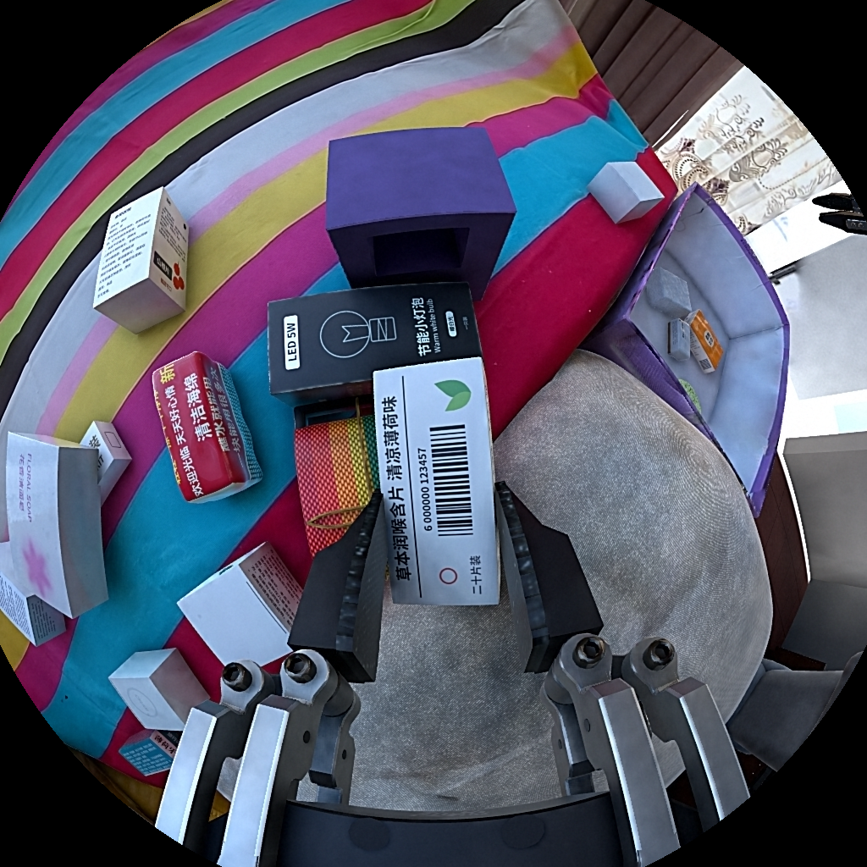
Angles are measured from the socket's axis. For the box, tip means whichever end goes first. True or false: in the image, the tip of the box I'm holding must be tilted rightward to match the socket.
False
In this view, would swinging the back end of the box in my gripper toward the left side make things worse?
Yes
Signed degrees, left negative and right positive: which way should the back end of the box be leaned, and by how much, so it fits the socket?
+3°
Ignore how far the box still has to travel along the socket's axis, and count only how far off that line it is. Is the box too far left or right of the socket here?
left
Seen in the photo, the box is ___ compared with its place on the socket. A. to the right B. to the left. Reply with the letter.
B
